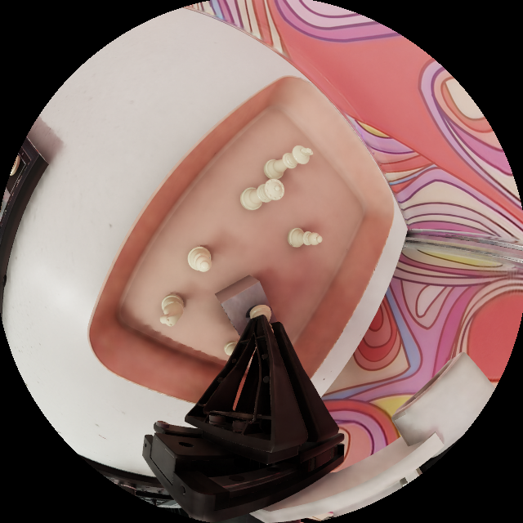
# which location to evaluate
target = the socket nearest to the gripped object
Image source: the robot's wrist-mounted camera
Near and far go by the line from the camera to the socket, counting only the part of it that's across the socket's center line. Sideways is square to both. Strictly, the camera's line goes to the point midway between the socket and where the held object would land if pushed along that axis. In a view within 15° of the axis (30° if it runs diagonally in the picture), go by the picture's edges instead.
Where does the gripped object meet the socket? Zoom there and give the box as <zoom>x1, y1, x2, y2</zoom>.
<zoom>200, 270, 300, 370</zoom>
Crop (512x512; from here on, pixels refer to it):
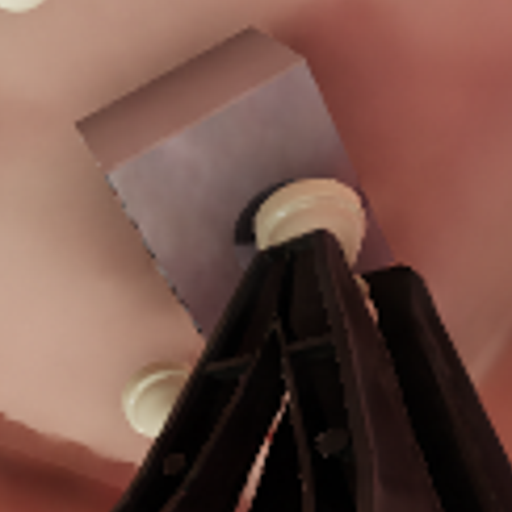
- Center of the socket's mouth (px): [288, 232]
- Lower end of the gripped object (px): [307, 217]
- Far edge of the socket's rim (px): [321, 264]
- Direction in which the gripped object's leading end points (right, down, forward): [-0.22, -0.48, 0.85]
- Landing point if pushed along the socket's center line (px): [292, 203]
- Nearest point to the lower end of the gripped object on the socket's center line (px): [303, 248]

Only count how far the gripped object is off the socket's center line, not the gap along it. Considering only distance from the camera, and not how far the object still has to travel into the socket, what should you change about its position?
Move it farther from the camera

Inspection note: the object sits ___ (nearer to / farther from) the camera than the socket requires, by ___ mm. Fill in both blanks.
Nearer to, 3.3 mm

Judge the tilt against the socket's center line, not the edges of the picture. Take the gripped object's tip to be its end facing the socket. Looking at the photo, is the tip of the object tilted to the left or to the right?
To the right.

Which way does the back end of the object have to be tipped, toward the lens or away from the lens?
Toward the lens

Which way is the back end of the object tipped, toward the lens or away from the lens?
Away from the lens
